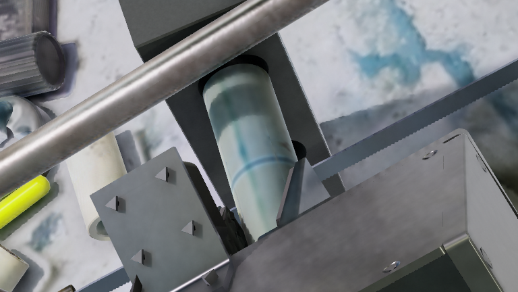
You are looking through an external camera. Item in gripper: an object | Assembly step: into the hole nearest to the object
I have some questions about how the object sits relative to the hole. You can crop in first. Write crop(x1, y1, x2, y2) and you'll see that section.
crop(100, 10, 340, 250)
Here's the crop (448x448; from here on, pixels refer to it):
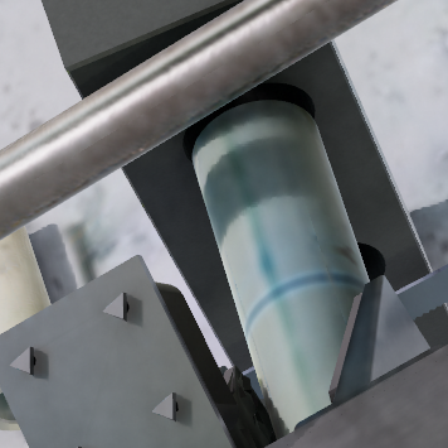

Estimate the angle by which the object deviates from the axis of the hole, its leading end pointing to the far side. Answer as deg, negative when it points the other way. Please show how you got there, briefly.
Leading end at [255, 144]
50 mm back along its center line: [319, 344]
If it were straight, that would be at [337, 360]
The difference has a component of 18.5 px to the near side
At about 2.93 px/mm, that's 18.5 / 2.93 = 6.3 mm
Its back end leans asin(6.3 / 50) = 7° that way, so its leading end points to the far side
Answer: 7
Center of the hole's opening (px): [249, 128]
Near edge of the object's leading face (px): [239, 103]
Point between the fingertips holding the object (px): [328, 382]
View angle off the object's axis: 48°
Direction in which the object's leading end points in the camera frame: [-0.23, -0.73, 0.65]
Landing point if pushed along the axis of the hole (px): [248, 128]
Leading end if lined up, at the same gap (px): [255, 144]
